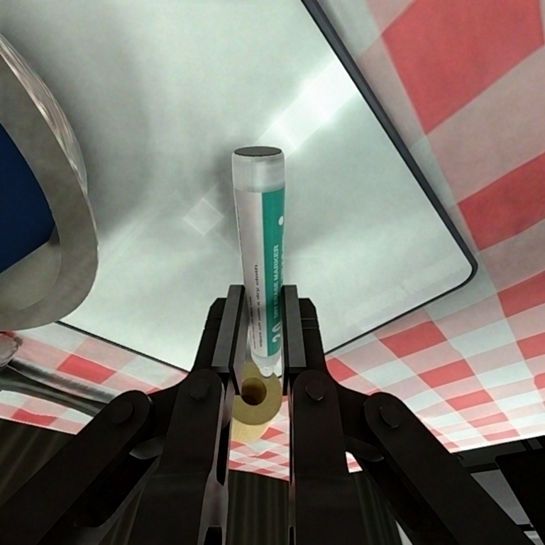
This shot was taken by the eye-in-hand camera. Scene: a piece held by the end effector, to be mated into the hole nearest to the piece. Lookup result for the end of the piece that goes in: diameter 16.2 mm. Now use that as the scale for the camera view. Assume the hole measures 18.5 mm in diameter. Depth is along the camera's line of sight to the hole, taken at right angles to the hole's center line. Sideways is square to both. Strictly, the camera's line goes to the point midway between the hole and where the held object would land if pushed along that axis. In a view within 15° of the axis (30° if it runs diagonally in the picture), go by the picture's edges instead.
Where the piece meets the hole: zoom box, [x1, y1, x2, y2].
[190, 290, 330, 430]
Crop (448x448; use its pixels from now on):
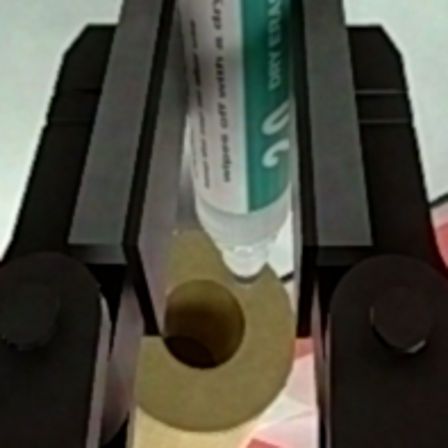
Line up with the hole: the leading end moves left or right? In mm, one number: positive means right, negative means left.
-5
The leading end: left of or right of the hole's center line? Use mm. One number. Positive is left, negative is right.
-5
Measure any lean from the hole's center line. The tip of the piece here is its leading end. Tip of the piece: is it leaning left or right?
Right.
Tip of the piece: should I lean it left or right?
Left.
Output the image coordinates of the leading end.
x=246, y=283
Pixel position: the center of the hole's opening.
x=202, y=322
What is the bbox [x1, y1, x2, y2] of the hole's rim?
[158, 279, 245, 369]
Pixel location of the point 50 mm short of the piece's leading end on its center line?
x=240, y=112
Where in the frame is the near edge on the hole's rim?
x=183, y=364
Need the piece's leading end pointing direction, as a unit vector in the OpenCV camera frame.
[0.01, 0.80, 0.61]
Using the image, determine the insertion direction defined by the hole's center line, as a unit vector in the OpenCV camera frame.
[-0.23, 0.75, 0.62]
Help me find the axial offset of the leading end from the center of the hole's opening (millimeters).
21 mm
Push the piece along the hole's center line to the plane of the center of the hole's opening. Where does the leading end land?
x=225, y=329
